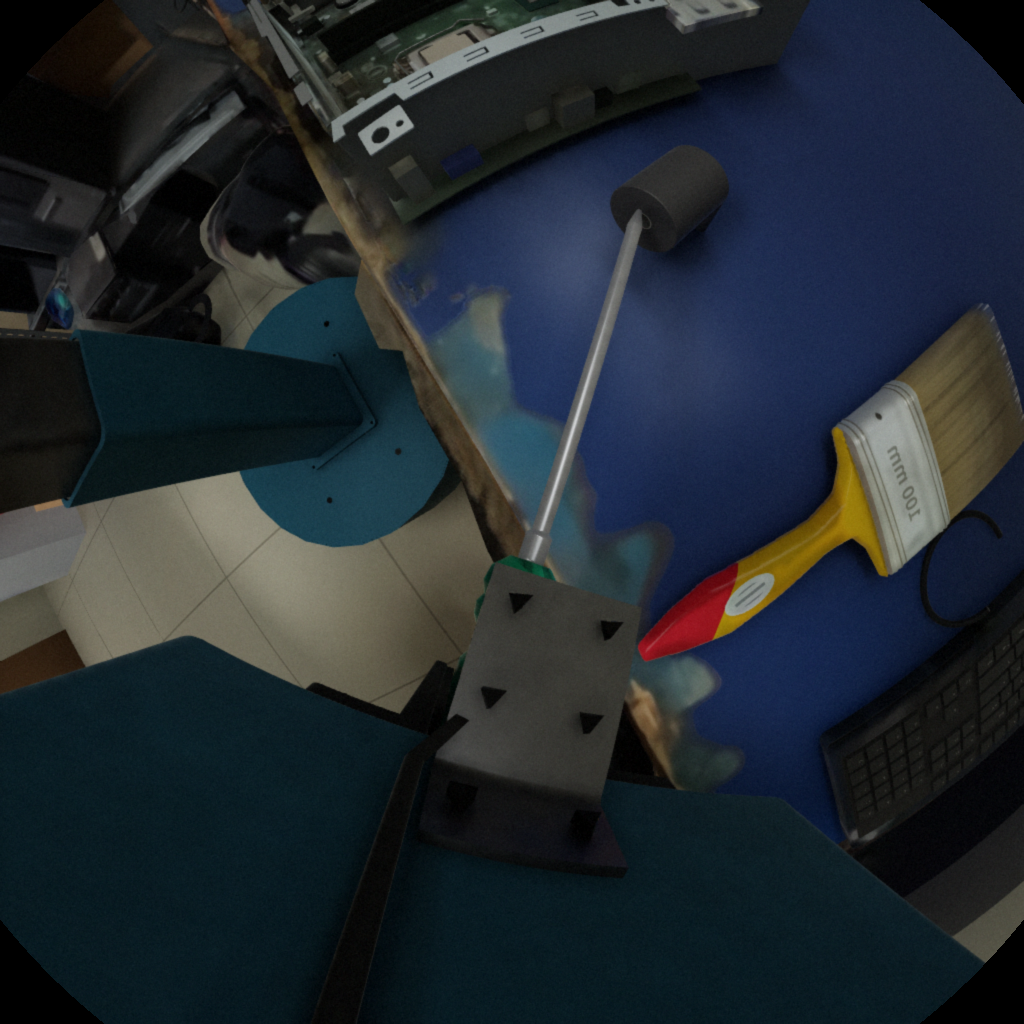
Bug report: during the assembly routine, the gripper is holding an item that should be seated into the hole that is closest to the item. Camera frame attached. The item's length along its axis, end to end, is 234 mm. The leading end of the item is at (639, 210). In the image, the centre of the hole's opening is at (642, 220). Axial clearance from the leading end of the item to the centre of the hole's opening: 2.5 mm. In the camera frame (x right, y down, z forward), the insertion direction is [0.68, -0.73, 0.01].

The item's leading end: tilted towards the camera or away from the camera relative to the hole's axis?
Away

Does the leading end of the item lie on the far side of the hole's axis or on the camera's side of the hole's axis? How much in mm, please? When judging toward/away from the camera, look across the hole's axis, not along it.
Camera's side, 6.6 mm

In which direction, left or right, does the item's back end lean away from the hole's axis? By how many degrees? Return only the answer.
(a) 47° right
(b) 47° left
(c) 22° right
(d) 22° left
c

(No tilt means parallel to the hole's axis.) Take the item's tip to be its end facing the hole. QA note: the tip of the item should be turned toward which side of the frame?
Right
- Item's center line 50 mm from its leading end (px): (612, 297)
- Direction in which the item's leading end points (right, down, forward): [0.32, -0.94, 0.06]
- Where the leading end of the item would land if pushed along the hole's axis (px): (642, 207)
